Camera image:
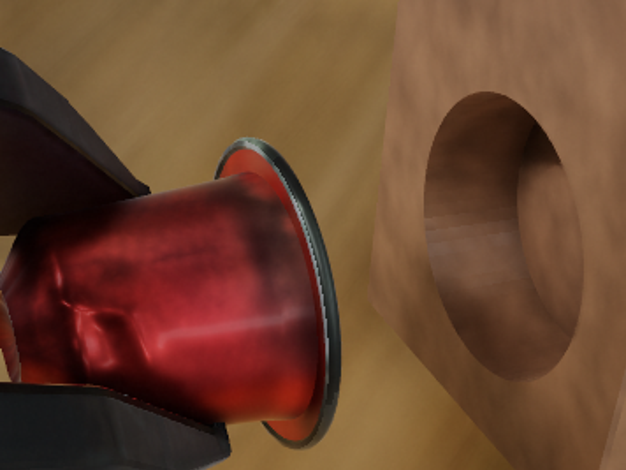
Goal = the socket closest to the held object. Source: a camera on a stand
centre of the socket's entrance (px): (495,239)
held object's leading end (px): (277,295)
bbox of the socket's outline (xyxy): [423, 92, 583, 382]
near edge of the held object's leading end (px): (339,286)
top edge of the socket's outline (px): (470,94)
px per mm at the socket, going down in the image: 7.5
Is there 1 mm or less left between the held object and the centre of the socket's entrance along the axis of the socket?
no
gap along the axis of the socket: 28.7 mm
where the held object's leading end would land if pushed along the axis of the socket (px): (486,260)
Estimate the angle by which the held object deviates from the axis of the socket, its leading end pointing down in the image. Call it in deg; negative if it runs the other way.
0
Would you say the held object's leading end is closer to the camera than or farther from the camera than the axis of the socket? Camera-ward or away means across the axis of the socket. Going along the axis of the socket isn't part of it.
farther
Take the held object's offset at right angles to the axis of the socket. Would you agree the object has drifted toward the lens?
No
